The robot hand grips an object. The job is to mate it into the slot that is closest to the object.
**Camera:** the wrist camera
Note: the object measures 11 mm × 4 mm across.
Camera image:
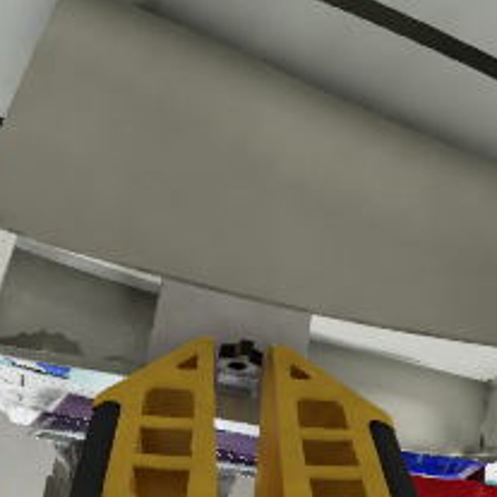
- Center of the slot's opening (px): (238, 385)
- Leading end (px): (231, 368)
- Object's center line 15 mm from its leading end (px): (240, 356)
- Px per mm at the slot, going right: 3.4
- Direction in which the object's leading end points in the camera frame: [-0.18, 0.40, 0.90]

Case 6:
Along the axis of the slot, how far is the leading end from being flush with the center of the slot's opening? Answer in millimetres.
Can't tell exactly when looking along the axis: probably 2 to 21 mm. A side view would settle it.
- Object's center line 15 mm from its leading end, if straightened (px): (240, 356)
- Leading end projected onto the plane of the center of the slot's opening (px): (226, 374)

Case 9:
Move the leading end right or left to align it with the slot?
Right

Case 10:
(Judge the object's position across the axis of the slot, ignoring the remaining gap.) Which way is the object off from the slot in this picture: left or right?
left

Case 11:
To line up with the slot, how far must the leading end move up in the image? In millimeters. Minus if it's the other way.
-3.2

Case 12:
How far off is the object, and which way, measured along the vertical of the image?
3.2 mm toward the top

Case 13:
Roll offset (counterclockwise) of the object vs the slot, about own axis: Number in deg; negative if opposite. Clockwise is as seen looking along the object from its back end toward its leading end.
-1

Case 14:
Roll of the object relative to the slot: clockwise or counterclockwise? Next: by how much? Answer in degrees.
1° clockwise

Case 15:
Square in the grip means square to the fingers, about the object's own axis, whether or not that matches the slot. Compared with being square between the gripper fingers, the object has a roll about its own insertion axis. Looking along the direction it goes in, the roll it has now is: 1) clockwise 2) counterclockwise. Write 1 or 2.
1

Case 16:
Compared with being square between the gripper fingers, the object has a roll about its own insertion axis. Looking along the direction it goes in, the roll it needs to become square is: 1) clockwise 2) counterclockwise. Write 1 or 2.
2

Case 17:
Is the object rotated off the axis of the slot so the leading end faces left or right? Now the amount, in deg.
0°
